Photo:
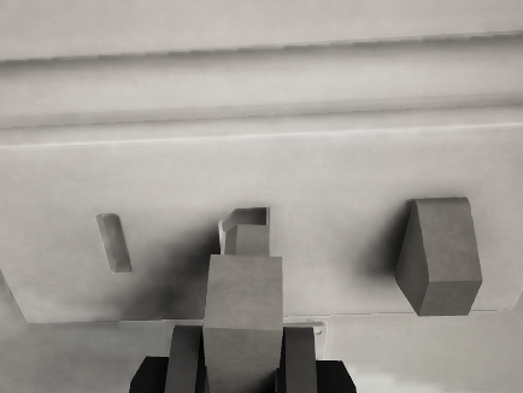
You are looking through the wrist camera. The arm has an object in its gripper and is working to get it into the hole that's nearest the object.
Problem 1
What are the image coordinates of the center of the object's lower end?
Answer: (247, 255)
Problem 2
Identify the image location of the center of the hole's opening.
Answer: (244, 243)
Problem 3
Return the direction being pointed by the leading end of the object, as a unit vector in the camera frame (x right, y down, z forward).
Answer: [0.06, -0.76, 0.65]
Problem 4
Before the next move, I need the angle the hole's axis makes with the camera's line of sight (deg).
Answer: 42.9
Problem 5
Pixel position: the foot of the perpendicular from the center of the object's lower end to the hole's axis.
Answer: (245, 263)
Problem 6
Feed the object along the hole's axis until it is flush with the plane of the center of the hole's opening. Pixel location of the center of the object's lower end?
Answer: (246, 235)
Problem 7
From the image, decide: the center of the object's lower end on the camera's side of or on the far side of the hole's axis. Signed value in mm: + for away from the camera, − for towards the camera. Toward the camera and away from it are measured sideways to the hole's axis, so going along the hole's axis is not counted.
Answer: -2.2
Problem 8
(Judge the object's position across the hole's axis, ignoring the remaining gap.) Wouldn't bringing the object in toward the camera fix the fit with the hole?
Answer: No
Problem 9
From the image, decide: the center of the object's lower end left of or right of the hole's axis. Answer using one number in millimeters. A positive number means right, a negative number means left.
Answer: 0.5
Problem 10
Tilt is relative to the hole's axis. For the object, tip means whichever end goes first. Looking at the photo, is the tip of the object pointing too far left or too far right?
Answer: It's pointing too far right.
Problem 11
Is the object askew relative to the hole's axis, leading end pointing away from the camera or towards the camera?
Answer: towards
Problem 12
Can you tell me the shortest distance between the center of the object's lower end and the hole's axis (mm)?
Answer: 2.3
